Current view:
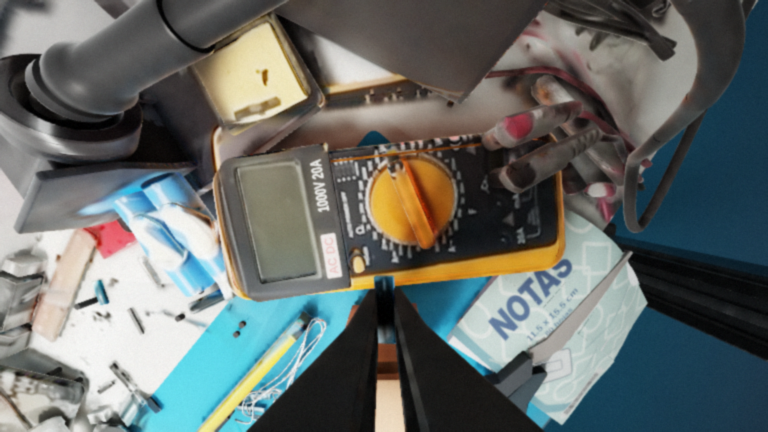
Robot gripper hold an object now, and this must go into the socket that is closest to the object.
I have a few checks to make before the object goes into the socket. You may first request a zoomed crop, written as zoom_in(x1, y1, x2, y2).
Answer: zoom_in(290, 260, 450, 420)
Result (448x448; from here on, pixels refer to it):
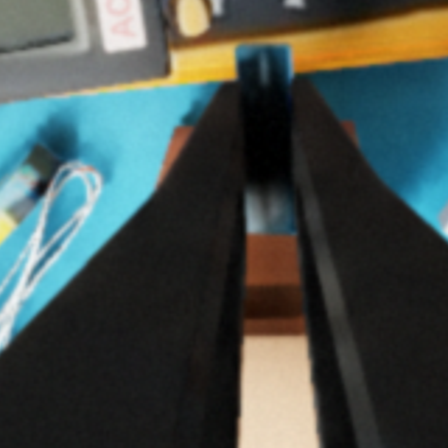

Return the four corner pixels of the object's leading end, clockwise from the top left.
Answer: [245, 225], [301, 228], [297, 238], [239, 235]

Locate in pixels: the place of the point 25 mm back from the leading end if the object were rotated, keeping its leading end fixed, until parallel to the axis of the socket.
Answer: [263, 79]

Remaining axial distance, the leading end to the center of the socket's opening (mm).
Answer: 10.3 mm

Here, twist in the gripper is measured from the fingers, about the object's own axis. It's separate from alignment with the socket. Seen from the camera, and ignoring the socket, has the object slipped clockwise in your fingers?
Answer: Yes

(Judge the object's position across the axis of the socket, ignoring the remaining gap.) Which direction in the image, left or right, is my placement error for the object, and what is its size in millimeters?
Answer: Right, 1.7 mm

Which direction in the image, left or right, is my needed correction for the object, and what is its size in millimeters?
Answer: Left, 1.7 mm

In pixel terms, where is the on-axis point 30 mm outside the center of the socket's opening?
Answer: [254, 118]

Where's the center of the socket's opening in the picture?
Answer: [263, 301]

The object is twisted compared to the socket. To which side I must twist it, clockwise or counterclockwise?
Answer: Counterclockwise

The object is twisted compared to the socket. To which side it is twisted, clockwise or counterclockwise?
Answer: Clockwise

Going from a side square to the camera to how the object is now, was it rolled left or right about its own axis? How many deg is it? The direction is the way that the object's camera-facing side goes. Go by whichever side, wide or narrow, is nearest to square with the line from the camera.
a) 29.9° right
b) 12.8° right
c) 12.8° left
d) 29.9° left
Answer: c

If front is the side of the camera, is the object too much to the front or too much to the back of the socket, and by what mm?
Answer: Too much to the back, 1.8 mm.

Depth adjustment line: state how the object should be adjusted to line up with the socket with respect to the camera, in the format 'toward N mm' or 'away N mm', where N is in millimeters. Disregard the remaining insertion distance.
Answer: toward 1.8 mm

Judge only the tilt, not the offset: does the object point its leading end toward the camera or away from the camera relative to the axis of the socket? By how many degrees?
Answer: Toward, 12.7°

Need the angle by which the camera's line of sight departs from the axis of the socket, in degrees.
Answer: 52.7°

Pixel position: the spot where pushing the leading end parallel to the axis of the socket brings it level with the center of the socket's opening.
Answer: [273, 292]

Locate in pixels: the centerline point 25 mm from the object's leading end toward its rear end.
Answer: [264, 69]
